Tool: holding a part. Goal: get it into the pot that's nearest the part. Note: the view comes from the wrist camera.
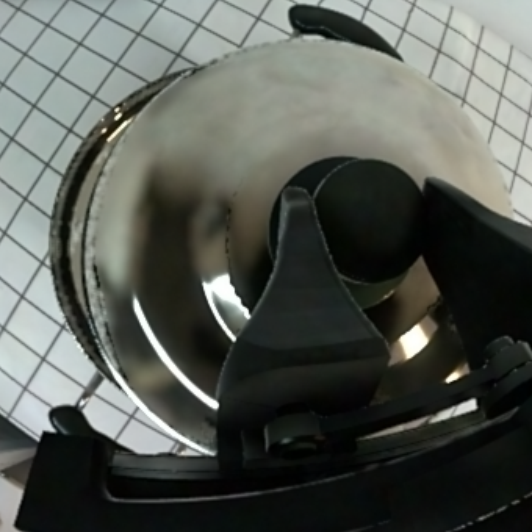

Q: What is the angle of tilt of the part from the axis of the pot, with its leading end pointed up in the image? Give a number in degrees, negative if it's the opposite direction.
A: -6
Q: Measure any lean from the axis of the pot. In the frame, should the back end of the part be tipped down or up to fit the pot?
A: down
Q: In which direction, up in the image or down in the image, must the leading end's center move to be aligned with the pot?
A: Up
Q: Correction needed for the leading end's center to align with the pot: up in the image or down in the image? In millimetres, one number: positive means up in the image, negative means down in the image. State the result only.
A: 2.6
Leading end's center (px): (315, 249)
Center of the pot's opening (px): (241, 245)
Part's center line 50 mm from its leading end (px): (348, 235)
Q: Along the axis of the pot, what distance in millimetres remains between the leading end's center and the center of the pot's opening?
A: Unclear when looking along the axis: probably 42 to 66 mm. A look from the side would settle it.
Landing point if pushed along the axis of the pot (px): (294, 248)
